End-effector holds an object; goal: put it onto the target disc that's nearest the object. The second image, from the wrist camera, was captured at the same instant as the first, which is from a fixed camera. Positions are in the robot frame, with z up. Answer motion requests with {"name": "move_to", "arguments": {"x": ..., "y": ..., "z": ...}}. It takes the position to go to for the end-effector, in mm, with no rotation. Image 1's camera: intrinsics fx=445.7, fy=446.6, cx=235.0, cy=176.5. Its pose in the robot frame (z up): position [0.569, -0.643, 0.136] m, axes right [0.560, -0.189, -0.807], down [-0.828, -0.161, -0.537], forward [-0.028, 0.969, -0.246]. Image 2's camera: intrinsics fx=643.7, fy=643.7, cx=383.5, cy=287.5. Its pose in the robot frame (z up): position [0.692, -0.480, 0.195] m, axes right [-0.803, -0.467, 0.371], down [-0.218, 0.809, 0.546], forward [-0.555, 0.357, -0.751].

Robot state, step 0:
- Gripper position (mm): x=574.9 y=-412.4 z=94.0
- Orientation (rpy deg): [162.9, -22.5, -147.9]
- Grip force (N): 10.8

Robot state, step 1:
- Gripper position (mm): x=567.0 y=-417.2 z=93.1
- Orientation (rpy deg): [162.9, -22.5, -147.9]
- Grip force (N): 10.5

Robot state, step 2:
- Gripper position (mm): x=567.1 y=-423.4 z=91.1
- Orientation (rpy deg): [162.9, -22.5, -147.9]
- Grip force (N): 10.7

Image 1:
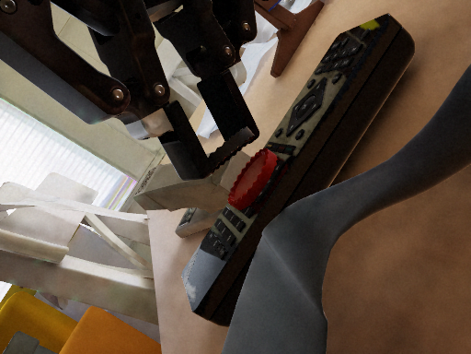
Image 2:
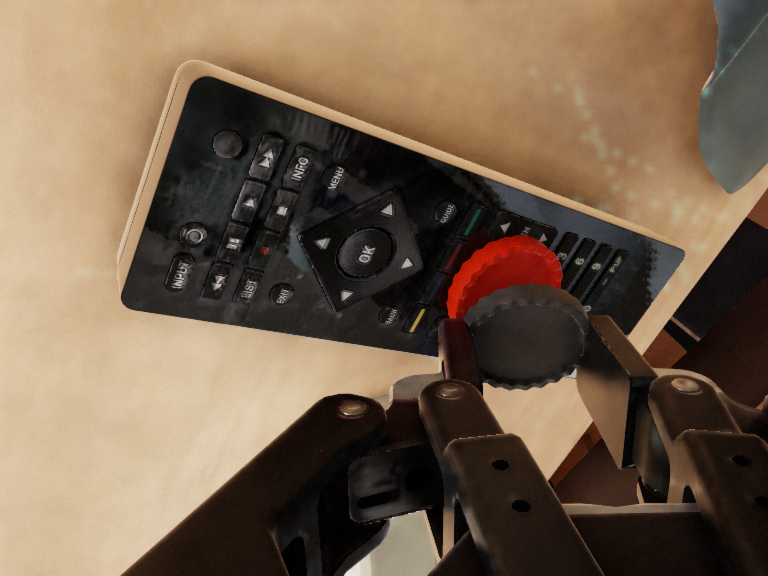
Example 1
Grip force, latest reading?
10.7 N

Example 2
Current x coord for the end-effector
567.1
